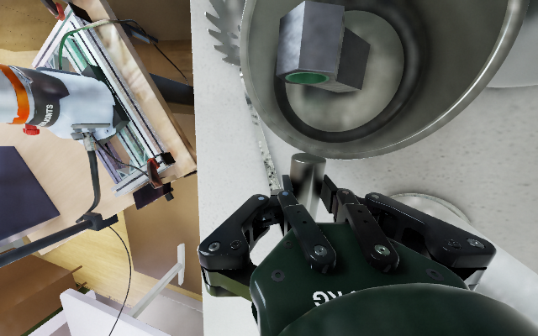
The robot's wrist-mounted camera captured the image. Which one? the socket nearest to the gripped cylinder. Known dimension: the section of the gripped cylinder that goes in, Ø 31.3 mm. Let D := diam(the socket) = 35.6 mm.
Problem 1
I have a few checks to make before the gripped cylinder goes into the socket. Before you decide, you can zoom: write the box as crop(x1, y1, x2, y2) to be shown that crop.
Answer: crop(230, 0, 510, 280)
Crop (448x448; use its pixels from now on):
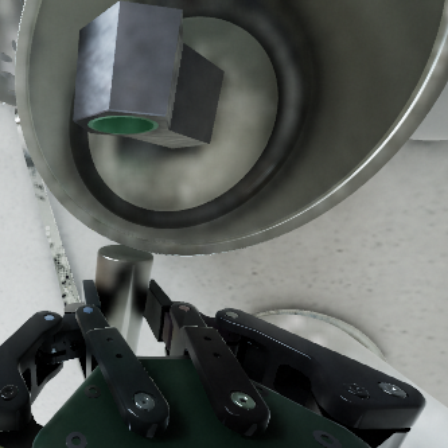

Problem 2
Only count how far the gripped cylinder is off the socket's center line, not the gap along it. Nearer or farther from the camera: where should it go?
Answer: farther

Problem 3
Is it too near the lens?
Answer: Yes

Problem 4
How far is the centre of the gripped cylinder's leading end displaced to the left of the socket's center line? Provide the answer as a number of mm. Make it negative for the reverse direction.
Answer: -11

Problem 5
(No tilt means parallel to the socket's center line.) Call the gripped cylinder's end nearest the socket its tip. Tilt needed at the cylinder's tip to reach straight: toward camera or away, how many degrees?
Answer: Away, 6.7°

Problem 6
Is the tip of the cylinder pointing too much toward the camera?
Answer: Yes
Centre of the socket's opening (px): (122, 126)
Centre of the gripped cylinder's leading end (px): (125, 251)
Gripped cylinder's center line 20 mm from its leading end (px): (121, 283)
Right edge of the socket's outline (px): (153, 126)
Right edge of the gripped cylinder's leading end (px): (154, 254)
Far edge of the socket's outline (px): (122, 133)
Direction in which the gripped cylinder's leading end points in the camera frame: [0.04, -0.93, -0.37]
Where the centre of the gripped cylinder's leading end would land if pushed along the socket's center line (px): (143, 113)
